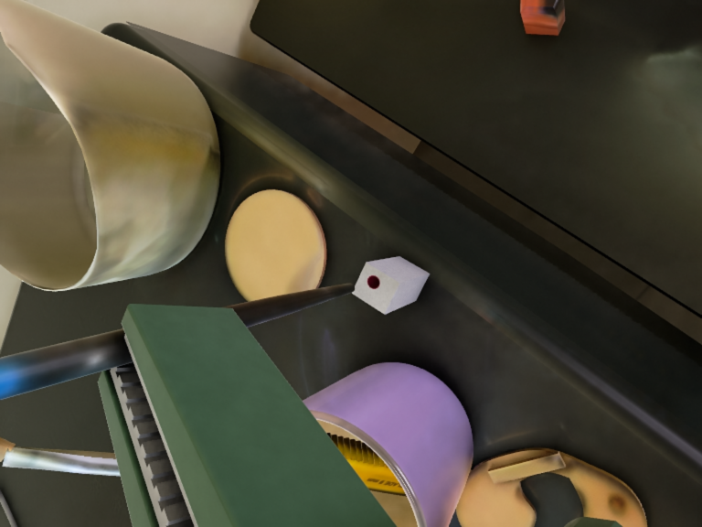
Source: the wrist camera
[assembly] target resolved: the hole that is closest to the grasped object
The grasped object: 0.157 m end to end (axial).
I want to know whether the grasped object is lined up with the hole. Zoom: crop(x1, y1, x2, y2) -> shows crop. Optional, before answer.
crop(300, 230, 420, 350)
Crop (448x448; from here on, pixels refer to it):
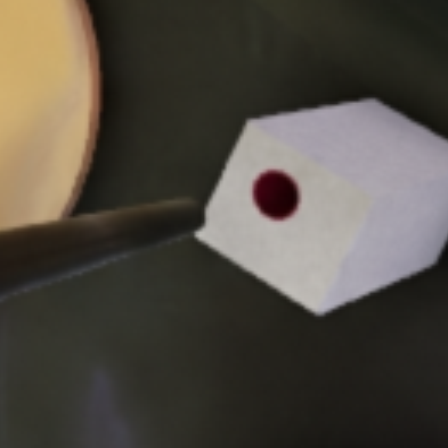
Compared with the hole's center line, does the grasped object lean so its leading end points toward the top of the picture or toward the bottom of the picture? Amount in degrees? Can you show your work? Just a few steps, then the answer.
Leading end at (193, 214)
30 mm back along its center line: (40, 253)
If it were straight, that would be at (38, 255)
The difference has a component of 0.9 px toward the top of the picture
At about 10.88 px/mm, that's 0.9 / 10.88 = 0.1 mm
Its rear end leans asin(0.1 / 30) = 0° that way
Answer: 0 degrees
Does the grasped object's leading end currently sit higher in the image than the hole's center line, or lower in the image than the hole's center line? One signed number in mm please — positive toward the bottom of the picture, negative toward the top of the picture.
-0.3
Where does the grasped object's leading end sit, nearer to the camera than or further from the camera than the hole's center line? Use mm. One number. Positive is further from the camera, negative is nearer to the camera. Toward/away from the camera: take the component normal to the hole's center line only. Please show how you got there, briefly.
Leading end at (193, 214), hole at (275, 195)
Gap along the axis ≈ 33.6 mm
Pushed straight in, it lands at (319, 181)
Its miss has a component of 45.9 px nearer to the camera
Scale that way ≈ 7.18 px/mm
Offset = 45.9 / 7.18 = 6.4 mm
Answer: -6.4
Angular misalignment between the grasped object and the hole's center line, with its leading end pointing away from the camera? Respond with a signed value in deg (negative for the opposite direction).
0
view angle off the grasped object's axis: 29 degrees
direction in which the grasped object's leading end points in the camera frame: [0.47, -0.07, 0.88]
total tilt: 0 degrees
